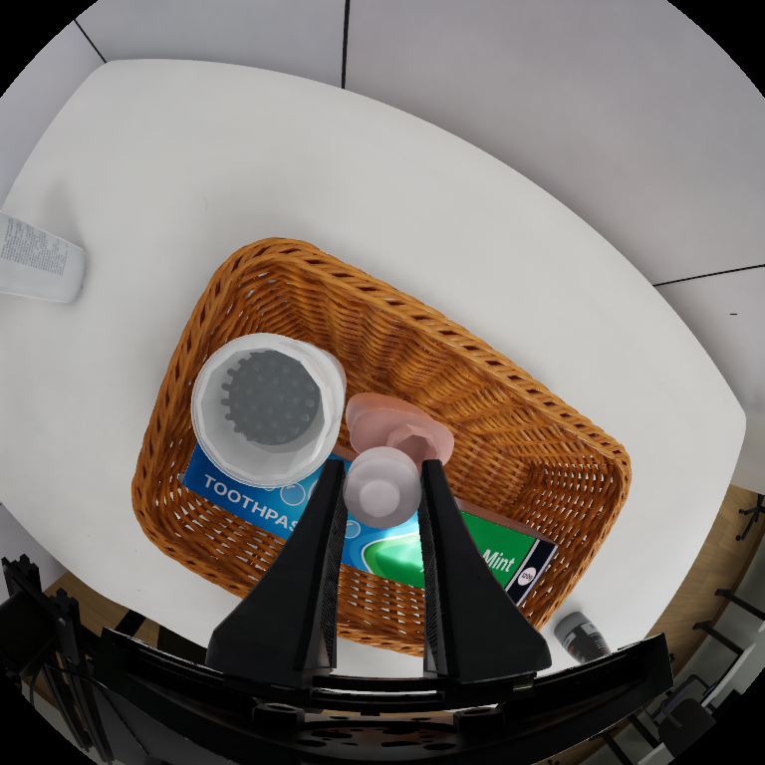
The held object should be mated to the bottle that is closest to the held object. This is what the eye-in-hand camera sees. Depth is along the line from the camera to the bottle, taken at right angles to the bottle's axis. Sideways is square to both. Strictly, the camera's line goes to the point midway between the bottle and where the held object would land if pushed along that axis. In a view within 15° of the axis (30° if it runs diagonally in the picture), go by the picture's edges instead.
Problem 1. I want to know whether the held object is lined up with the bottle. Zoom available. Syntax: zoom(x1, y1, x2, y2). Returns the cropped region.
zoom(290, 390, 480, 580)
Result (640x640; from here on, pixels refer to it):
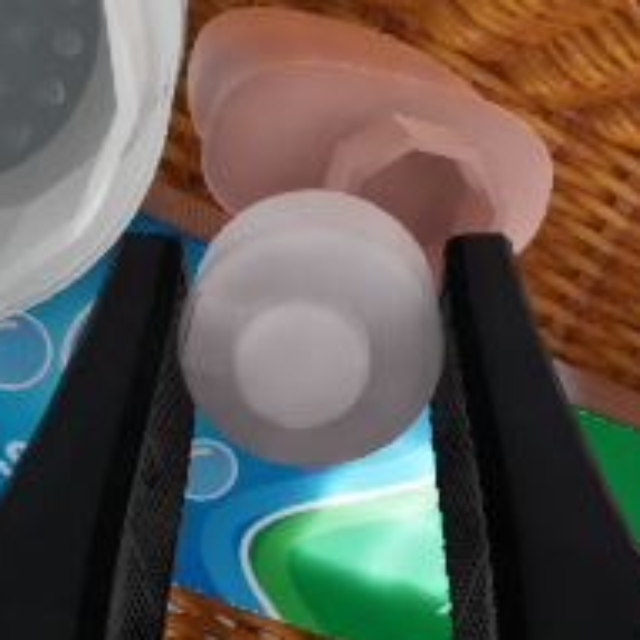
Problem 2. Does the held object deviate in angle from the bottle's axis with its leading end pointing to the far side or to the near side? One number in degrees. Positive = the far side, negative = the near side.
4
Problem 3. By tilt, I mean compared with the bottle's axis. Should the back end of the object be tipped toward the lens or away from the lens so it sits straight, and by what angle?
Away from the lens, 4°
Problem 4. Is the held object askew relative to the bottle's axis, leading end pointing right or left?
right
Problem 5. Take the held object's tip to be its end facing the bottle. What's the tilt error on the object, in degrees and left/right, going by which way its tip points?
7° right
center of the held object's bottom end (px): [314, 302]
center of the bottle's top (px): [422, 224]
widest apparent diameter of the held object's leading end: 239 px
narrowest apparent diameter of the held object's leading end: 222 px
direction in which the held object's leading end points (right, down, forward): [0.03, -0.05, 1.00]
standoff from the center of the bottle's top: 6.6 mm
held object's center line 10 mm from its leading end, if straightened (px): [326, 337]
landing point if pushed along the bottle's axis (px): [308, 282]
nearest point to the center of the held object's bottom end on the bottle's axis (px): [435, 241]
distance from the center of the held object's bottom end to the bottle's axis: 14.3 mm
